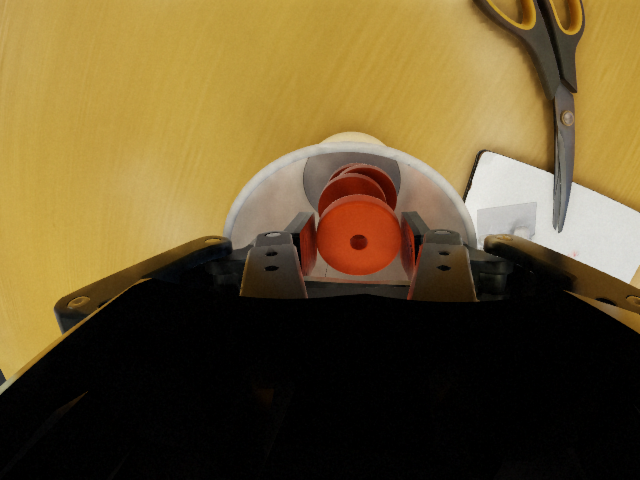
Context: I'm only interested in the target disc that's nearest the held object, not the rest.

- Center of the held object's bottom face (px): (358, 231)
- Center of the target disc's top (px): (352, 211)
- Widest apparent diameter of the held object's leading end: 82 px
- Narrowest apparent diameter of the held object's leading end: 71 px
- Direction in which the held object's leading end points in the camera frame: [0.09, -0.52, 0.85]
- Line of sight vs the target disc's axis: 23°
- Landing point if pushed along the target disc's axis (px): (358, 207)
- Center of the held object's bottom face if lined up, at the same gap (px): (351, 235)
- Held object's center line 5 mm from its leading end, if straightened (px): (358, 236)
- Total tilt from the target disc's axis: 3°
